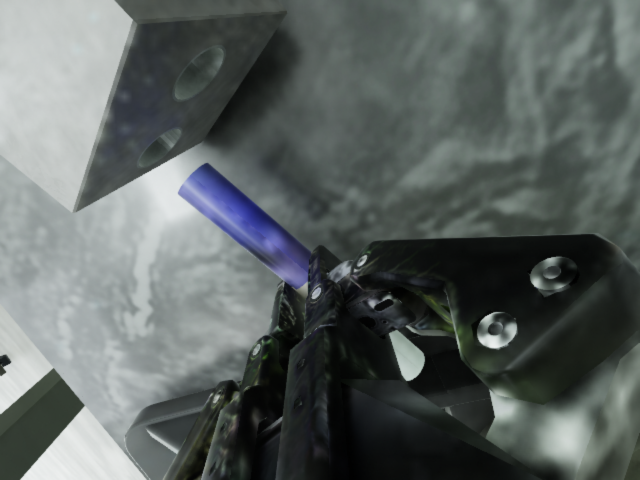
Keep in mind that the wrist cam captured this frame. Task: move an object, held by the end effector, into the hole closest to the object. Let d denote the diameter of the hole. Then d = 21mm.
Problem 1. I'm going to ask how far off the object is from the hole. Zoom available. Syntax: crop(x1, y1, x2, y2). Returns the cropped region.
crop(90, 80, 310, 300)
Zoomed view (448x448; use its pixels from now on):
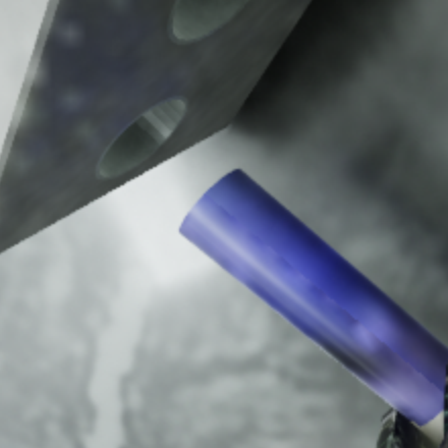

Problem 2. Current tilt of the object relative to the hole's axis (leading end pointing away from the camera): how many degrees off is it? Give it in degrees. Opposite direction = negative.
4

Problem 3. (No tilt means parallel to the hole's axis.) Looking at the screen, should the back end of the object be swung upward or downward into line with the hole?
downward

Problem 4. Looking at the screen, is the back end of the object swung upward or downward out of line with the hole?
upward

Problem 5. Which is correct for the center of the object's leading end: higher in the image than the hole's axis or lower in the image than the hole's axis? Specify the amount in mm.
0 mm
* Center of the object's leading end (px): [209, 200]
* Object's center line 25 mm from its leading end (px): [308, 280]
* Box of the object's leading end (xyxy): [177, 166, 239, 233]
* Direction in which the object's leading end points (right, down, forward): [-0.75, -0.64, -0.18]
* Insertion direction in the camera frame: [-0.68, -0.69, -0.24]
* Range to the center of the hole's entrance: 14.2 cm
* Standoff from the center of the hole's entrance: 16 mm
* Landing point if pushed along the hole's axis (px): [143, 138]
